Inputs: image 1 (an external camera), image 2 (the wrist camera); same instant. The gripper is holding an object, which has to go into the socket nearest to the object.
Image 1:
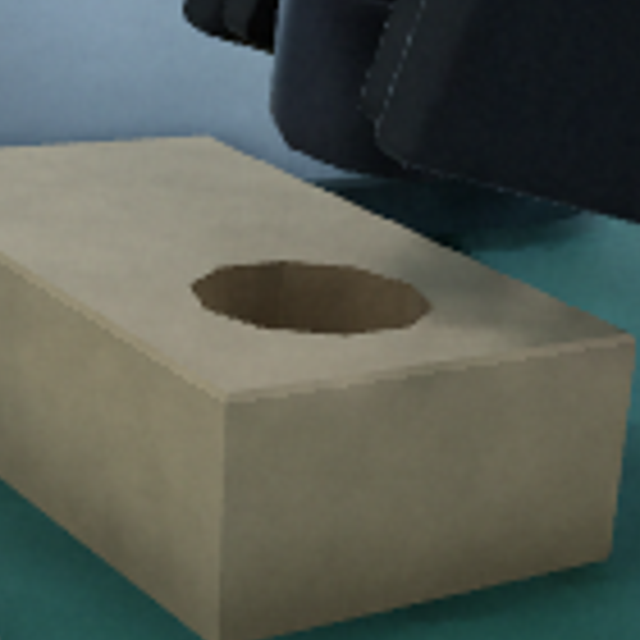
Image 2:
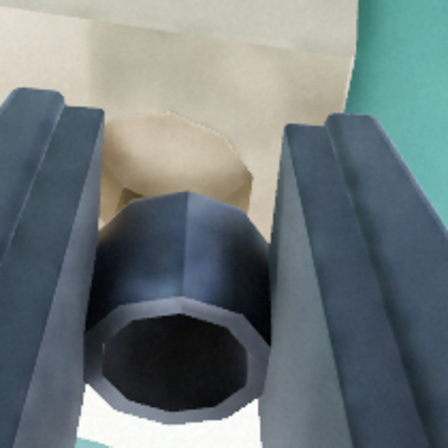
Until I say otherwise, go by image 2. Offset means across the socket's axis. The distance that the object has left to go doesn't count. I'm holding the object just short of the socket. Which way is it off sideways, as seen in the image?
Right.
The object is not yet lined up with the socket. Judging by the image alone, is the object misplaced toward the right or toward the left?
Toward the right
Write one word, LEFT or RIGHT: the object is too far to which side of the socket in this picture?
RIGHT
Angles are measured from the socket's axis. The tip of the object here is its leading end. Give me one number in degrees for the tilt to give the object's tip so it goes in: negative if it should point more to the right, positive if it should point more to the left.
-7°
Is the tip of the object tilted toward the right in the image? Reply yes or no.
no
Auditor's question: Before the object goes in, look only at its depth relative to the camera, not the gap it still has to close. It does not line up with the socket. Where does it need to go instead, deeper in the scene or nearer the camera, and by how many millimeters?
Deeper in the scene, 3.1 mm
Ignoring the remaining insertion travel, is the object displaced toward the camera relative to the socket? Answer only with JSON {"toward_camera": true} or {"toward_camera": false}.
{"toward_camera": true}
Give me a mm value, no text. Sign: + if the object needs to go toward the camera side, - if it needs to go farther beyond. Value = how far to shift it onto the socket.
-3.1
